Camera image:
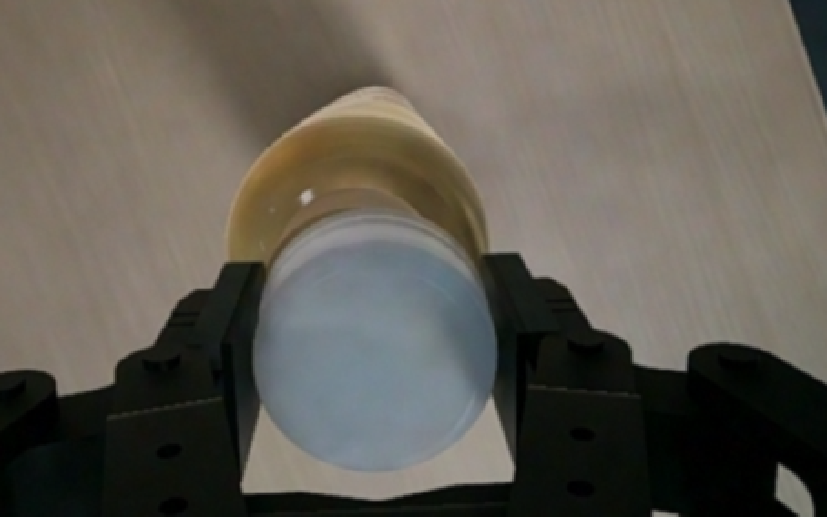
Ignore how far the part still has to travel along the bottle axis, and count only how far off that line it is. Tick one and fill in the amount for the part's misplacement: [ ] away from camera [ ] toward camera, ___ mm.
Away from camera, 2 mm
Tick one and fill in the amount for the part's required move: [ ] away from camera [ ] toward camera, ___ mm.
Toward camera, 2 mm
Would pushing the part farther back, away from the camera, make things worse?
Yes
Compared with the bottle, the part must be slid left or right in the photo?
Left
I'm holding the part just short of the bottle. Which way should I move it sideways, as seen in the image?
Left.
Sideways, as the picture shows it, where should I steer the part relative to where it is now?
Further left
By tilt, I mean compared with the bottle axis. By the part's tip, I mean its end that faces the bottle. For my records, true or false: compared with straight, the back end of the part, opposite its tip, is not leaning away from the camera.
False
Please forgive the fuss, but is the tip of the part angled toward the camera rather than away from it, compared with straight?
Yes
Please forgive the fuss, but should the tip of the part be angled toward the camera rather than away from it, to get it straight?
No
